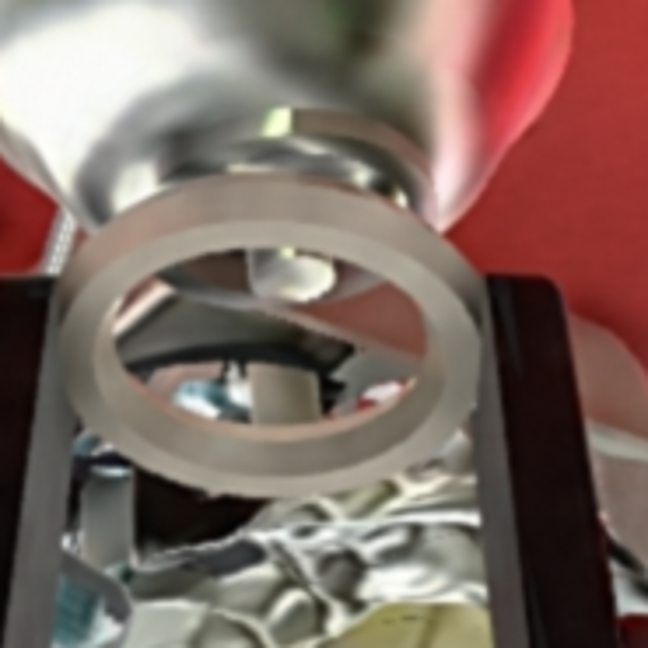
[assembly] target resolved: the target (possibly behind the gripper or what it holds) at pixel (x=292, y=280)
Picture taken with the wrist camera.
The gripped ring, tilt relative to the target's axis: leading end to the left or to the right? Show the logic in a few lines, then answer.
Leading end at (269, 318)
10 mm back along its center line: (268, 413)
If it were straight, that would be at (280, 423)
The difference has a component of 10.3 px to the left
At about 11.43 px/mm, that's 10.3 / 11.43 = 0.9 mm
Its rear end leans asin(0.9 / 10) = 5° that way, so its leading end points to the right
Final answer: right
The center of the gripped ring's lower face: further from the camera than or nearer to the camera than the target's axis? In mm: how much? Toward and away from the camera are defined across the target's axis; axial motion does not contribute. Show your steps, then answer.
Leading end at (269, 318), target at (292, 280)
Gap along the axis ≈ 3.6 mm
Pushed straight on, it lands at (266, 283)
Its miss has a component of 1.0 px further from the camera
Scale that way ≈ 5.72 px/mm
Offset = 1.0 / 5.72 = 0.2 mm
Final answer: 0.2 mm further
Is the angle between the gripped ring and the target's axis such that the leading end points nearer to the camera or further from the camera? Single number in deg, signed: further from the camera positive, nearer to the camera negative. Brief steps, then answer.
Leading end at (269, 318)
10 mm back along its center line: (268, 413)
If it were straight, that would be at (280, 423)
The difference has a component of 9.0 px nearer to the camera
At about 5.52 px/mm, that's 9.0 / 5.52 = 1.6 mm
Its rear end leans asin(1.6 / 10) = 9° that way, so its leading end points further from the camera
Final answer: 9
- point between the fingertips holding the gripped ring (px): (269, 319)
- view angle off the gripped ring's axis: 51 deg
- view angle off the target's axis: 59 deg
